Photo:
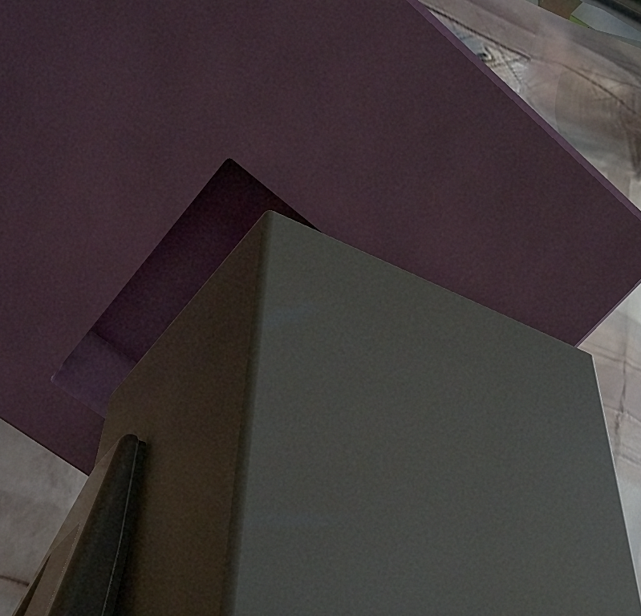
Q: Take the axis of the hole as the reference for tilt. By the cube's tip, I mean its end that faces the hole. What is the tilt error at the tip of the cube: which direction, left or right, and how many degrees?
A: Right, 10°

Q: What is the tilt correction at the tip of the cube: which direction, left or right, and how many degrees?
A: Left, 10°

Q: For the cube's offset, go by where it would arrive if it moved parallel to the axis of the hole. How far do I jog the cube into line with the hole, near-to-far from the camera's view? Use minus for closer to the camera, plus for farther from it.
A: +7.7 mm

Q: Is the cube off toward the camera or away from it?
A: toward

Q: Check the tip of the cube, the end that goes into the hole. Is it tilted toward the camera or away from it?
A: Toward the camera

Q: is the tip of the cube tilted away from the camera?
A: no

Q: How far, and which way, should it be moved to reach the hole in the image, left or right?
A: 13.3 mm left

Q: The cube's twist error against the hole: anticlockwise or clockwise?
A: The twist error is anticlockwise.

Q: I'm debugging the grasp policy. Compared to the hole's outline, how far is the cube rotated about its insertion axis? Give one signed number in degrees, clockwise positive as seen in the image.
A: -9°

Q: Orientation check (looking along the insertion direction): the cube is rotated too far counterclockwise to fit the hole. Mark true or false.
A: True
